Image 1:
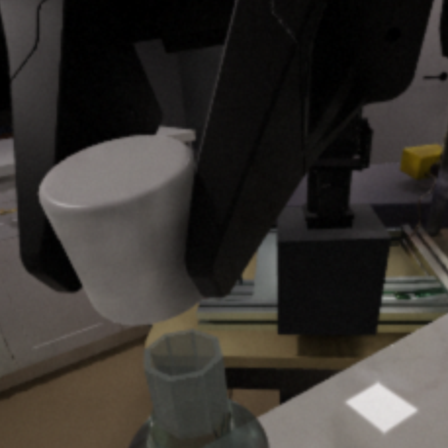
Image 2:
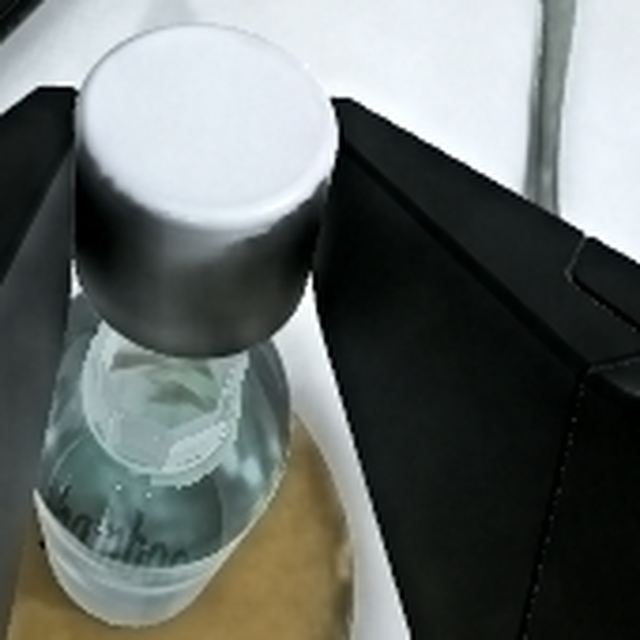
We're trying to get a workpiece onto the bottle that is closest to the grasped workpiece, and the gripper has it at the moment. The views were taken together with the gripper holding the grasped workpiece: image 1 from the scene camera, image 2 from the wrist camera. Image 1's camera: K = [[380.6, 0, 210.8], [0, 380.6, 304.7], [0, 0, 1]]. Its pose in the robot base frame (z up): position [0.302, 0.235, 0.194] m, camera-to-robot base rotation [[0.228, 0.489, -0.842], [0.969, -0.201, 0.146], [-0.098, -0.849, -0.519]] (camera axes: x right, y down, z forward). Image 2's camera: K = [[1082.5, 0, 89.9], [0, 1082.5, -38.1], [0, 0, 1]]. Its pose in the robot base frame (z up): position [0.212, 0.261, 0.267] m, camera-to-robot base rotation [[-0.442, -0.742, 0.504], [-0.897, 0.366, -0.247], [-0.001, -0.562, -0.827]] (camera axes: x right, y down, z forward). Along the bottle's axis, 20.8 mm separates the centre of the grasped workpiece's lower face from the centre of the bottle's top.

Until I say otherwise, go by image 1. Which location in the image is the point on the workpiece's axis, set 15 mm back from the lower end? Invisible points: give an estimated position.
[128, 204]
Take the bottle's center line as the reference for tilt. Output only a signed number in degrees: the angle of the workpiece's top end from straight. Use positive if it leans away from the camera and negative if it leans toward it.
-13
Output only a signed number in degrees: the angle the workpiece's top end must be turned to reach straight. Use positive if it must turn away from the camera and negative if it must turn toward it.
13
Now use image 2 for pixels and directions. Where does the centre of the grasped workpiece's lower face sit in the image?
[190, 251]
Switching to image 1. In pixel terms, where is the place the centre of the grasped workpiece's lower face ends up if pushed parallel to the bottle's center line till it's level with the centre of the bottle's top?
[171, 366]
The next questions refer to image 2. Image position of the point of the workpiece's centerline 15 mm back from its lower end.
[201, 155]
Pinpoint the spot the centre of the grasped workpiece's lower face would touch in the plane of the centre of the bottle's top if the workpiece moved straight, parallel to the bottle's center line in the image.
[176, 314]
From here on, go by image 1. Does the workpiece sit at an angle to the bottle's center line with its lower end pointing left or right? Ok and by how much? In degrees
Right, 6 degrees
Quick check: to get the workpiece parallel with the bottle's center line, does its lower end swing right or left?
Left
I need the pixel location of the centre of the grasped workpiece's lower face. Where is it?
[153, 278]
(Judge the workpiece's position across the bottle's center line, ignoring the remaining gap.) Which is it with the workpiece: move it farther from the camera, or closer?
Move it farther from the camera, 3.9 mm.
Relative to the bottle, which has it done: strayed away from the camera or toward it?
toward
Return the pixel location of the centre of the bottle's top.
[182, 352]
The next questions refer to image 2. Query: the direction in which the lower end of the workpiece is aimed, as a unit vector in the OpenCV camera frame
[0.00, 0.75, 0.67]
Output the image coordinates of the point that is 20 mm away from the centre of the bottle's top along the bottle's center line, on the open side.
[181, 302]
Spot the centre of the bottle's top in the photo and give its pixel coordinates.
[169, 356]
